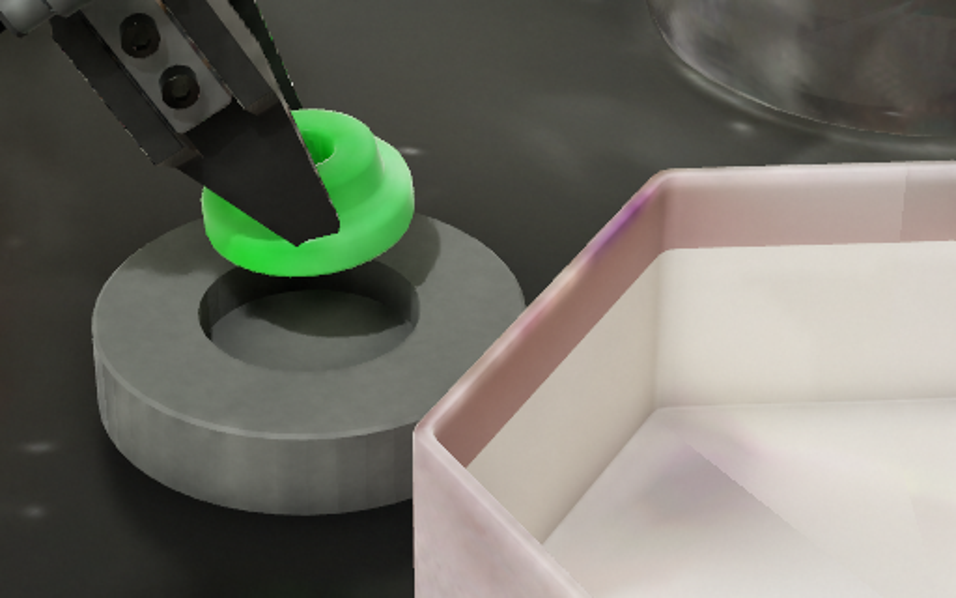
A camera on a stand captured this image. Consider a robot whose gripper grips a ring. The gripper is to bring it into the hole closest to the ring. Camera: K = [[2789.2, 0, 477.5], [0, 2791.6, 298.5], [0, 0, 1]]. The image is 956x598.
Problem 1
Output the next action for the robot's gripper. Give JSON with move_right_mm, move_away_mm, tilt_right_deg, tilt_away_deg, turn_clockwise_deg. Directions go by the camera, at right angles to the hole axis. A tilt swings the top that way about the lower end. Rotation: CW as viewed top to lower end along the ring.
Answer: {"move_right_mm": -0.5, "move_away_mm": -4.8, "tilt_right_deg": 4, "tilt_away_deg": 3, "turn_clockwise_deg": 0}
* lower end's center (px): (309,217)
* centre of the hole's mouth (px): (309,309)
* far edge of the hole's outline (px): (307,249)
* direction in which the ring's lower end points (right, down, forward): [0.06, 0.80, 0.59]
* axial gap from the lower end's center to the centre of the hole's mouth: 14.0 mm
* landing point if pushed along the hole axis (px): (312,292)
